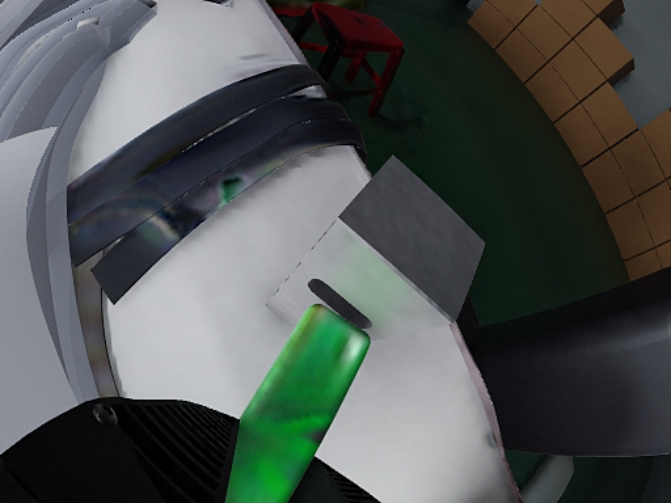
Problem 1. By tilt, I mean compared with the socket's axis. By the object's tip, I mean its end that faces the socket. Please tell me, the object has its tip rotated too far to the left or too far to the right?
Too far to the left.
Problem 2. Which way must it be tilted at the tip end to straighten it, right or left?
right
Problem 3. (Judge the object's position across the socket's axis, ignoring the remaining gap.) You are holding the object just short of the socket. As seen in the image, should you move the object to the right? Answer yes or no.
No
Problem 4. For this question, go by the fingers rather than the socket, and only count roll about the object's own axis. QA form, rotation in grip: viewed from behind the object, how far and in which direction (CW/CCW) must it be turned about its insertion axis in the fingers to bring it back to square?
7° CW
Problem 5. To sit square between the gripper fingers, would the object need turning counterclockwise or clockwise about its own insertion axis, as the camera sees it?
Clockwise
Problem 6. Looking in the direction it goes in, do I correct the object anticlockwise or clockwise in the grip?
clockwise
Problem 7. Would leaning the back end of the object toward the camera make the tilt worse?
Yes
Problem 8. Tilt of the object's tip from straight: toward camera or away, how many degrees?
Away, 3°
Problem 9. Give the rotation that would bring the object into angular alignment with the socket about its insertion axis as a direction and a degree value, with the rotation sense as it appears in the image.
clockwise 6 deg
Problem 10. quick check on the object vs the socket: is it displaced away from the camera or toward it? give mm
away from the camera, 4.1 mm
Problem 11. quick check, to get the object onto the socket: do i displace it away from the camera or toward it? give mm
toward the camera, 4.1 mm
